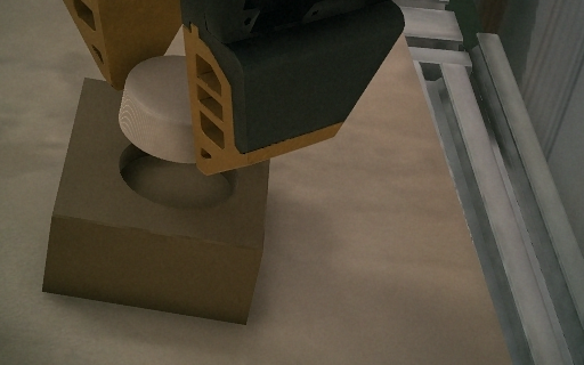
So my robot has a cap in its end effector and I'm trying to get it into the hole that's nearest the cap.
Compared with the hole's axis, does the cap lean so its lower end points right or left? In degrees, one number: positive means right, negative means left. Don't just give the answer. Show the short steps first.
Lower end at (179, 125)
10 mm back along its center line: (184, 98)
If it were straight, that would be at (184, 98)
The difference has a component of 0.5 px right
At about 3.43 px/mm, that's 0.5 / 3.43 = 0.1 mm
Its rear end leans asin(0.1 / 10) = 1° that way, so its lower end points left
Answer: -1

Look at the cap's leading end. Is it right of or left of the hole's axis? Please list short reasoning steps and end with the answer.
Lower end at (179, 125), hole at (179, 170)
Gap along the axis ≈ 19.6 mm
Pushed straight in, it lands at (169, 177)
Its miss has a component of 8.0 px left
Scale that way ≈ 3.3 px/mm
Offset = 8.0 / 3.3 = 2.4 mm
Answer: Left

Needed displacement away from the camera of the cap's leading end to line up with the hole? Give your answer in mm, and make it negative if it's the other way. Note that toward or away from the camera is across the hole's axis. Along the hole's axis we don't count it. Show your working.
Lower end at (179, 125), hole at (179, 170)
Gap along the axis ≈ 19.6 mm
Pushed straight in, it lands at (169, 177)
Its miss has a component of 8.2 px toward the camera
Scale that way ≈ 2.0 px/mm
Offset = 8.2 / 2.0 = 4.1 mm
Answer: +4.1

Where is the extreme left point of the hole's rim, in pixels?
(119, 159)

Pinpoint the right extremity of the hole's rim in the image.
(238, 181)

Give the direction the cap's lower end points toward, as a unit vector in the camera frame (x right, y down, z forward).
[-0.20, 0.77, 0.61]
